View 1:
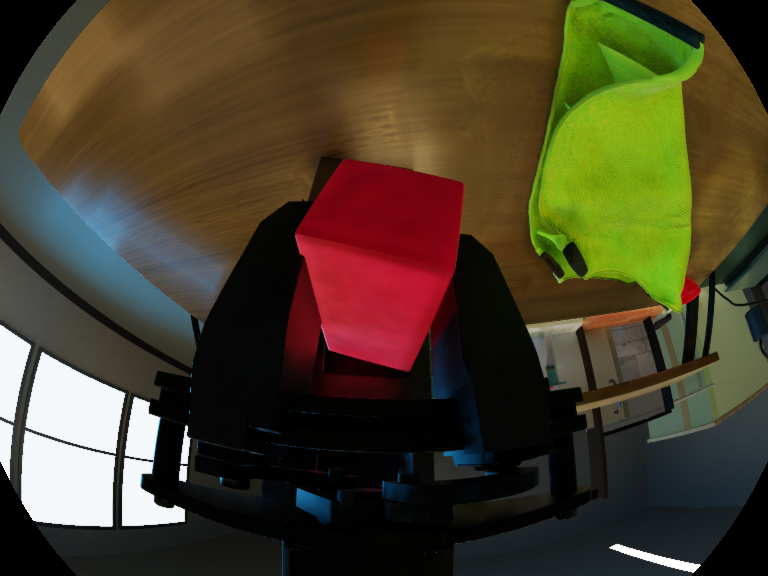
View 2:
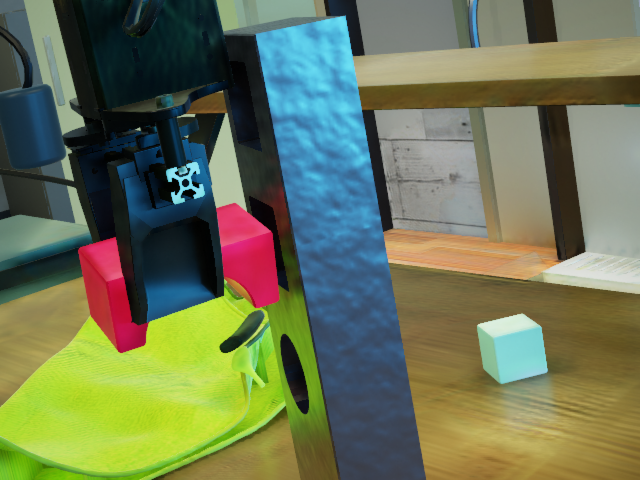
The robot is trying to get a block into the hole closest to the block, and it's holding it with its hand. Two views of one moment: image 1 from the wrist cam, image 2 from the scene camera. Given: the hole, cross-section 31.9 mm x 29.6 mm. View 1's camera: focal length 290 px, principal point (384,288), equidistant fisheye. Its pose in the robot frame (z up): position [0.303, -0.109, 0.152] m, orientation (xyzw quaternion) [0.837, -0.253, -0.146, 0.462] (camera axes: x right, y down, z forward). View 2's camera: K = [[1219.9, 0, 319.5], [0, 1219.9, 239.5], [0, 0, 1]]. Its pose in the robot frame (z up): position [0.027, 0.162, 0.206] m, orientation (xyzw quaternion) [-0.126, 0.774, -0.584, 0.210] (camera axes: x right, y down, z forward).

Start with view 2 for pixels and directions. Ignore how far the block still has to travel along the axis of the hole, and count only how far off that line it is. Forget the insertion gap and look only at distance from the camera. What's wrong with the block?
Too far from the camera.
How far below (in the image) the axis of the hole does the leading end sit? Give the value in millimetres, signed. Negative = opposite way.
2
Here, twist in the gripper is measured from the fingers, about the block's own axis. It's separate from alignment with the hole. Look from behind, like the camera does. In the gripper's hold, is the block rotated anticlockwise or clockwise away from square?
It's rotated clockwise by 14 degrees.
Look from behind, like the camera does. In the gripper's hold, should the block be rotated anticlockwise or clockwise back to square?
It should be rotated anticlockwise by 14 degrees.
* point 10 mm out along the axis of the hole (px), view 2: (241,249)
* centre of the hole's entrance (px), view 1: (368,337)
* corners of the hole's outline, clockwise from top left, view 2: (248,195), (273,207), (289,292), (264,274)
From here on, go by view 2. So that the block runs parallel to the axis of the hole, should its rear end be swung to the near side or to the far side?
far side
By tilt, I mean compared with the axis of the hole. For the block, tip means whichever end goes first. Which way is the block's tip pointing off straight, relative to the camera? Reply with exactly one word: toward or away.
away
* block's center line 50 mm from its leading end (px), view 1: (386,231)
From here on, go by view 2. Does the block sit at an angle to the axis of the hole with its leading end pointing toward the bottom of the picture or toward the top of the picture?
up
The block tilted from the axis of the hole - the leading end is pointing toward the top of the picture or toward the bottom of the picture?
up
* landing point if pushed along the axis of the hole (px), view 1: (376,331)
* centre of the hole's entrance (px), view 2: (268,242)
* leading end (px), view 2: (258,250)
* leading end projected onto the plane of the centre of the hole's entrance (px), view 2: (267,248)
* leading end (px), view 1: (378,328)
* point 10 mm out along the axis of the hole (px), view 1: (372,326)
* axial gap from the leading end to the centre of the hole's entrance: 3 mm
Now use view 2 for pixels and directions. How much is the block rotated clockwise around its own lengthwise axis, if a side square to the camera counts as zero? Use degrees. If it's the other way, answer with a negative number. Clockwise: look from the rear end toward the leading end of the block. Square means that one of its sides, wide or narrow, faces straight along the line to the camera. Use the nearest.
29
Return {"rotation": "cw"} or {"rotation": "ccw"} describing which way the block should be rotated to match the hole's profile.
{"rotation": "ccw"}
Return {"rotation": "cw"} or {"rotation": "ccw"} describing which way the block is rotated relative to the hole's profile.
{"rotation": "cw"}
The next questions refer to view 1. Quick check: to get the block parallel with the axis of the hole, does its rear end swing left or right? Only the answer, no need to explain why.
right
